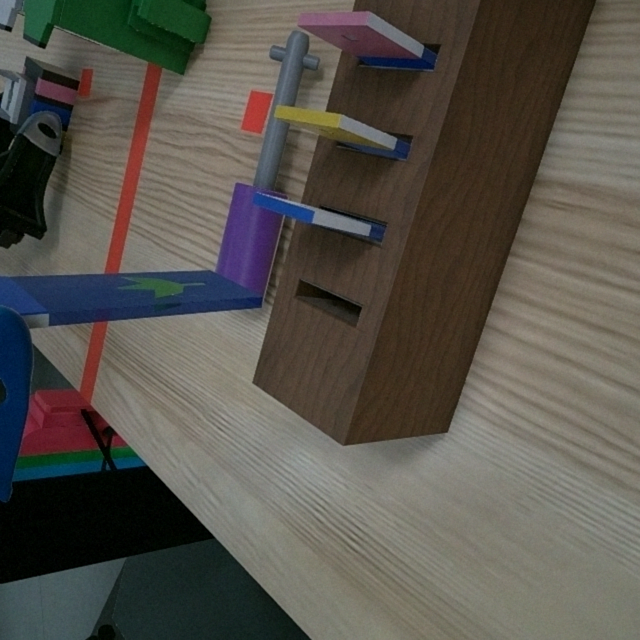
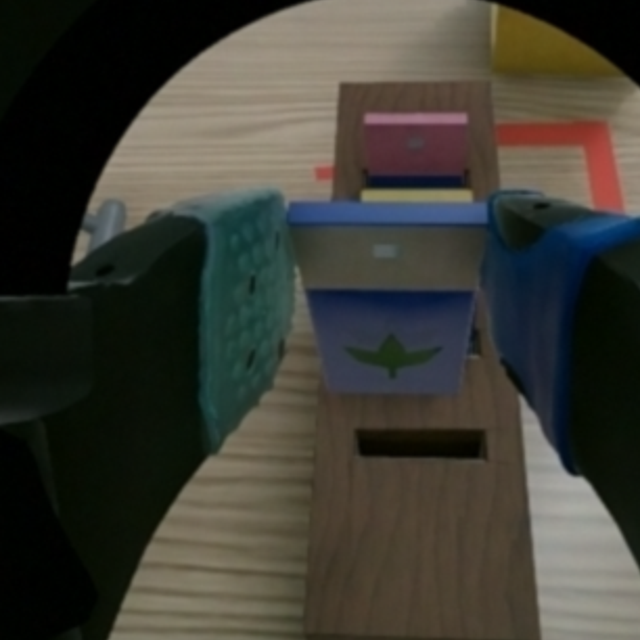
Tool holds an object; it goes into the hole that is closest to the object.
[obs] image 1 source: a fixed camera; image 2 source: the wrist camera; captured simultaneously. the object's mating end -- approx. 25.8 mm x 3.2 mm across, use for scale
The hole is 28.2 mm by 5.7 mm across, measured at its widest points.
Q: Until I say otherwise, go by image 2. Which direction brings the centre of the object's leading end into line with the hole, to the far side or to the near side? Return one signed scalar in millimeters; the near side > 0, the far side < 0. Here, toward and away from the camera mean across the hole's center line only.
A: -0.3
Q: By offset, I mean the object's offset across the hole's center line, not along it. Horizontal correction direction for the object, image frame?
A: right
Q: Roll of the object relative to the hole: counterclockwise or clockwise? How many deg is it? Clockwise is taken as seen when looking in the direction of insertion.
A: 0°
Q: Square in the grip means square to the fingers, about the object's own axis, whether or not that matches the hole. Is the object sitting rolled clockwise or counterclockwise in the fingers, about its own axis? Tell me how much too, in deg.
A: 1° clockwise
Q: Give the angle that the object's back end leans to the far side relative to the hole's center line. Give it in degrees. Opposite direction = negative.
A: -8
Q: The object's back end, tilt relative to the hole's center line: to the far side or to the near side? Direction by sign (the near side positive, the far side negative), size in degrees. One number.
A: 8
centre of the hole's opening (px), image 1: (325, 300)
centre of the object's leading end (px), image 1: (234, 288)
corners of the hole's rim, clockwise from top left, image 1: (298, 277), (361, 305), (355, 326), (292, 296)
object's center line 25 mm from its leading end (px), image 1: (150, 292)
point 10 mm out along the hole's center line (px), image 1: (301, 298)
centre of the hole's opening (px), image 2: (418, 444)
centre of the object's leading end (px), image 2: (393, 385)
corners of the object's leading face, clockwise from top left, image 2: (328, 376), (459, 378), (459, 395), (327, 392)
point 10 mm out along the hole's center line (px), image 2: (418, 425)
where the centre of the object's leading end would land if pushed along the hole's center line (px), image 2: (396, 445)
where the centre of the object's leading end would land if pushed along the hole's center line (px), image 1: (314, 297)
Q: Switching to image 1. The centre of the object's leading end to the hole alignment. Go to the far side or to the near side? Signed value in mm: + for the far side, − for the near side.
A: -4.9
